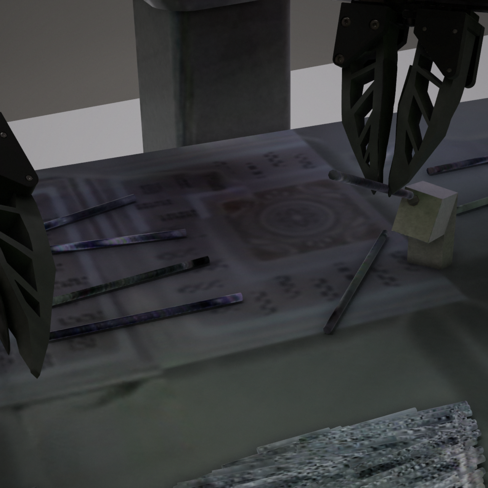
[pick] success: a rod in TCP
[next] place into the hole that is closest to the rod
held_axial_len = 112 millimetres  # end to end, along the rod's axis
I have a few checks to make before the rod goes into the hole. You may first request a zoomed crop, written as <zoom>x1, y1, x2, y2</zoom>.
<zoom>350, 150, 450, 250</zoom>
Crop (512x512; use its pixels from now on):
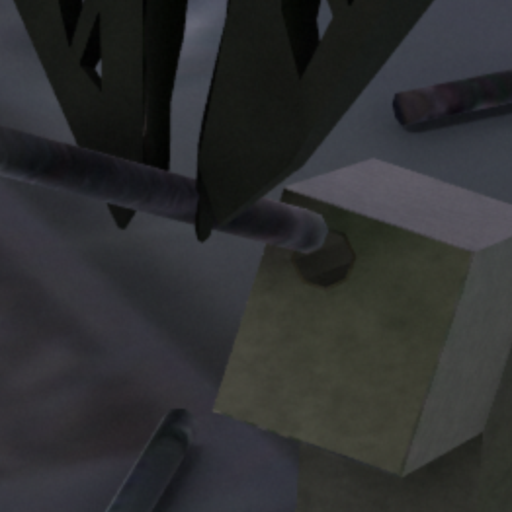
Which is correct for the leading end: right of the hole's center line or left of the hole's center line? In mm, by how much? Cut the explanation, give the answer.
Left, 1.3 mm
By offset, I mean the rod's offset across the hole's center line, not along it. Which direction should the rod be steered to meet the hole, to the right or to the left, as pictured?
It should be steered to the right.
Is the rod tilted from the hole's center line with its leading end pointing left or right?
Right
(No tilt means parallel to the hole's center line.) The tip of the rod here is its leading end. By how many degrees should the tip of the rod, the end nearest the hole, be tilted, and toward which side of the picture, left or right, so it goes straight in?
5° to the left
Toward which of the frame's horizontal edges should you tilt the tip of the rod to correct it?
Toward the top edge
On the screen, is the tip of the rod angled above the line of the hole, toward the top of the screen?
No
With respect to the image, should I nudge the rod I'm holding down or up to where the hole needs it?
down
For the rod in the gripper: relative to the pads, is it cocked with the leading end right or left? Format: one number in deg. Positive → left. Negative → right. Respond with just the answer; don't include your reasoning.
-1
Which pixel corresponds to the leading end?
(306, 231)
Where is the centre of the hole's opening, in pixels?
(323, 258)
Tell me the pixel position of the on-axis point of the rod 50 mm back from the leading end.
(148, 189)
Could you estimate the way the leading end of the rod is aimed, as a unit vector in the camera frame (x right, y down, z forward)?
[0.45, 0.04, 0.89]
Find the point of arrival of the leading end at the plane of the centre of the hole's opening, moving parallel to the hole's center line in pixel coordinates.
(312, 229)
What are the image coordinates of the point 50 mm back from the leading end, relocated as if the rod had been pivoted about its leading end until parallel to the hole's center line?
(189, 273)
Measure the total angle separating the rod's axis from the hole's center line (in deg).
11°
